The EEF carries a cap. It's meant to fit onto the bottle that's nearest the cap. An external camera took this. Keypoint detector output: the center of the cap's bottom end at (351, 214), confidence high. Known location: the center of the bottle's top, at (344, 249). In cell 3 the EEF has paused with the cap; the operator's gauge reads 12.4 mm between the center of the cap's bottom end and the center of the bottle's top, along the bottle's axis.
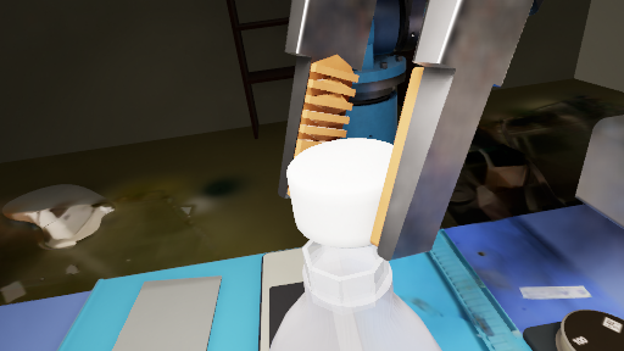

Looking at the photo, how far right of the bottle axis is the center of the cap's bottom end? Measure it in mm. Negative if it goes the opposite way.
+2.7
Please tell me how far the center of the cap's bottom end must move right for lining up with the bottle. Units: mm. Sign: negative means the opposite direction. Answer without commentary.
-2.7
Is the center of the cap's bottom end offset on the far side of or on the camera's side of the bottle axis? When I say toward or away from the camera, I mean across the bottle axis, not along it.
camera's side
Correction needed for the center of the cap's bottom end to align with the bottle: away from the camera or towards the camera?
away
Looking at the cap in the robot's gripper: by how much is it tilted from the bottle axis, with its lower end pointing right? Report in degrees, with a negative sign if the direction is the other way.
+1
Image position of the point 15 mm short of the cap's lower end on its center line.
(346, 164)
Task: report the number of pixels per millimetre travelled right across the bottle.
3.5
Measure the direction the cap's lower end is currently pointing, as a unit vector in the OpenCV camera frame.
[0.13, 0.88, 0.46]
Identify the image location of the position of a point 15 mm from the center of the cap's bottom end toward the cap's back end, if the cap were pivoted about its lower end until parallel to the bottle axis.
(347, 164)
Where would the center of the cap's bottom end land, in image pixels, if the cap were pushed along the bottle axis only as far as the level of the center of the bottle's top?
(354, 250)
